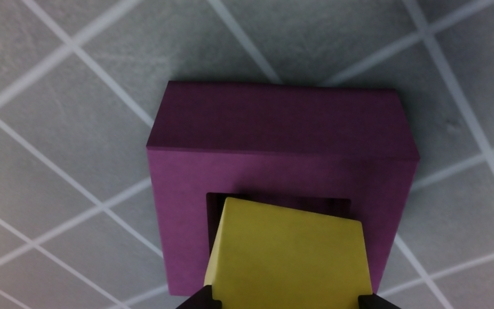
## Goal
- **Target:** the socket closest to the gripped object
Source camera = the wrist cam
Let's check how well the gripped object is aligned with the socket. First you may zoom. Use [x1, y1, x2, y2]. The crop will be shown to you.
[160, 29, 440, 309]
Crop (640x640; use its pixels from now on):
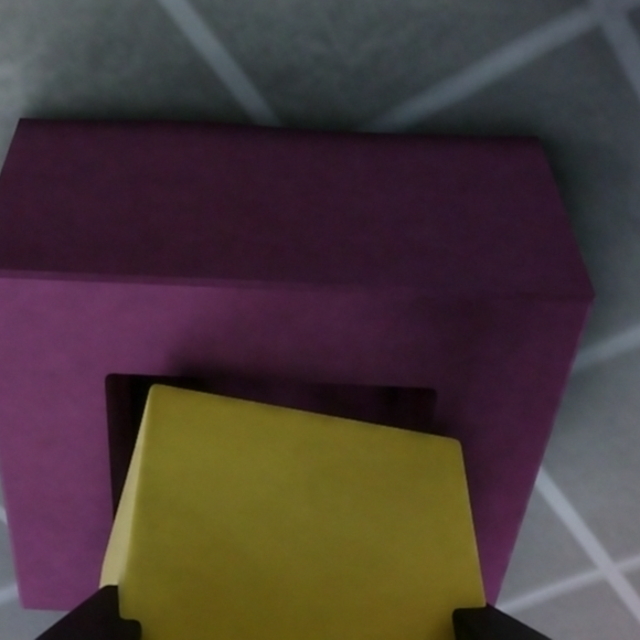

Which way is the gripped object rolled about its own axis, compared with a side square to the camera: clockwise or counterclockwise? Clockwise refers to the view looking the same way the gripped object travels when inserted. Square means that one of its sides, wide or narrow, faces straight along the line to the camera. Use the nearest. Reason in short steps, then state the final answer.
Across its leading end, its midline runs from (125, 479) to (412, 529)
Square to the camera, that would run from (123, 501) to (420, 508)
So it's rolled about 14° clockwise
Answer: Clockwise

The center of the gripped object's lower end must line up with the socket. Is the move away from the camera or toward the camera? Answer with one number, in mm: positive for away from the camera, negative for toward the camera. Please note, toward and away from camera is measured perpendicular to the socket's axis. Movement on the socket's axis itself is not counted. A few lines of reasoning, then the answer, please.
Leading end at (270, 505), socket at (264, 492)
Gap along the axis ≈ 2.0 mm
Pushed straight in, it lands at (270, 491)
Its miss has a component of 0.7 px toward the camera
Scale that way ≈ 5.52 px/mm
Offset = 0.7 / 5.52 = 0.1 mm
Answer: +0.1

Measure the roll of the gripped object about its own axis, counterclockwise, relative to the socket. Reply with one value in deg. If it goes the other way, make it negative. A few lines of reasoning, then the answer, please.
Across its leading end, its midline runs from (125, 479) to (412, 529)
Matched to the socket, that would run from (123, 497) to (419, 513)
So it's rolled about 11° clockwise
Answer: -11

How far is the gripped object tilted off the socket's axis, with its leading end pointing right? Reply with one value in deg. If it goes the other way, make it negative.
0

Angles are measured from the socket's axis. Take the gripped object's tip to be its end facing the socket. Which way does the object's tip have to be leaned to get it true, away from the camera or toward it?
Away

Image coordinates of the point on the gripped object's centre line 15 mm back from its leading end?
(269, 621)

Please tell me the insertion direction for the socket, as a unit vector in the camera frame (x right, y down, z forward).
[0.05, -0.64, 0.77]

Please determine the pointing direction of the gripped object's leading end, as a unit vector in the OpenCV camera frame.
[0.06, -0.67, 0.74]

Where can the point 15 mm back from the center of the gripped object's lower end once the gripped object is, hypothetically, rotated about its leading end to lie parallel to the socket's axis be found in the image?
(270, 617)
